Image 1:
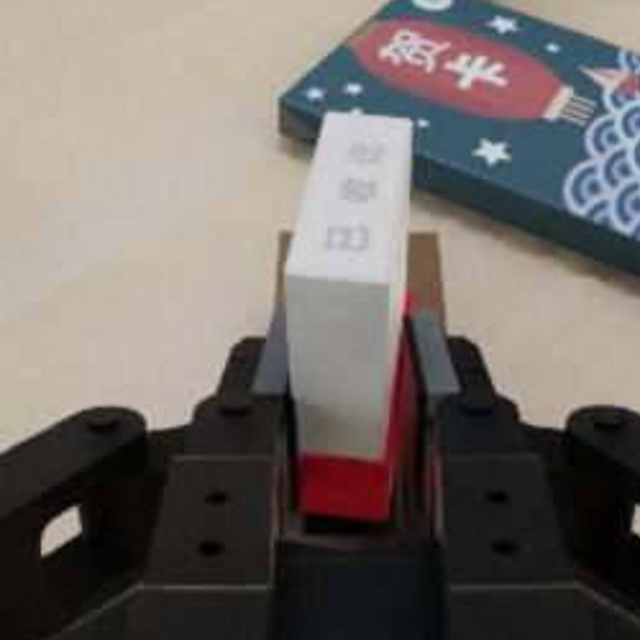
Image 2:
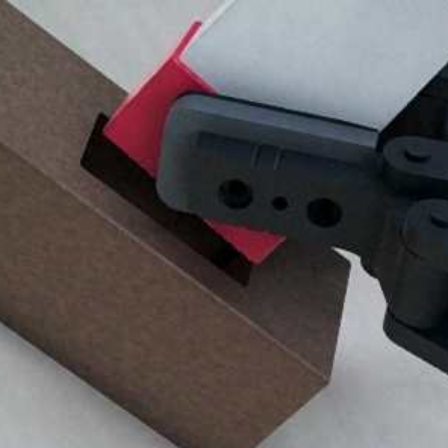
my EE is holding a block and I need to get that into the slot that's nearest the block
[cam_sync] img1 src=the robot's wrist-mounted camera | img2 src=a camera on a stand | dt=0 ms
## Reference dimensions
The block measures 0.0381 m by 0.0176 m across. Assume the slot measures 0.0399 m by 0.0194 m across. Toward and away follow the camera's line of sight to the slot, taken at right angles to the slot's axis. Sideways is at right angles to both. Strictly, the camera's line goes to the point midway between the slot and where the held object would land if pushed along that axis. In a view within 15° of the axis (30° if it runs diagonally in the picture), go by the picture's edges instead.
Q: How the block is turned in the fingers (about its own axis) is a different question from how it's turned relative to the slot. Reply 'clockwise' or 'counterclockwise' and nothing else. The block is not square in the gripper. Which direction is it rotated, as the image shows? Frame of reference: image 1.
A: clockwise
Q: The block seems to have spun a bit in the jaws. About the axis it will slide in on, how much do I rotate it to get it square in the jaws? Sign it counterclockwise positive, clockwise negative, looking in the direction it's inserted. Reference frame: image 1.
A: 8°
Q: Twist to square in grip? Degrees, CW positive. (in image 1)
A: -8°
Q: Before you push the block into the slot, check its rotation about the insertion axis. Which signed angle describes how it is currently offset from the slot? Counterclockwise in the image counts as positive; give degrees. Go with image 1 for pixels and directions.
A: -8°
